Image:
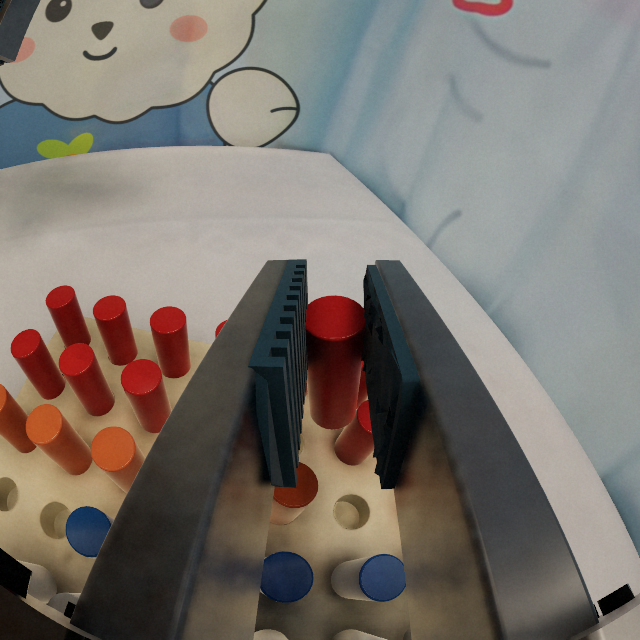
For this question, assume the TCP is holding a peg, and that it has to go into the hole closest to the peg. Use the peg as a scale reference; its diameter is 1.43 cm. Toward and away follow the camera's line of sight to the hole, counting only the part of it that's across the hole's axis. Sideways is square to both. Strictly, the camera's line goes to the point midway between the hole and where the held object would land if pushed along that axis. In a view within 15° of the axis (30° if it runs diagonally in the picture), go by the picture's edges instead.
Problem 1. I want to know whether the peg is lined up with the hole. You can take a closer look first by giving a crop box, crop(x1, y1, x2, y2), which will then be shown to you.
crop(230, 270, 450, 490)
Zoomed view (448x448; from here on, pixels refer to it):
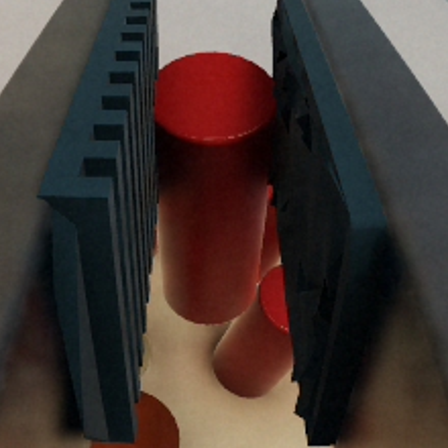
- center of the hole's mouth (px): (115, 349)
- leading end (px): (209, 285)
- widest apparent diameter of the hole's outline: 73 px
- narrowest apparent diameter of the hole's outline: 64 px
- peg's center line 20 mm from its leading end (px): (210, 207)
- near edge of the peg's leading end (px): (193, 324)
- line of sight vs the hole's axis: 25°
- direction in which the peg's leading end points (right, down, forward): [0.02, 0.72, 0.69]
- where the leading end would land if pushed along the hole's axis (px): (165, 364)

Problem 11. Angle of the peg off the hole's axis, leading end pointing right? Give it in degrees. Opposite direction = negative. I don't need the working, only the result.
+14
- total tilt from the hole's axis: 14°
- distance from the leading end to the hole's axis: 1.01 cm
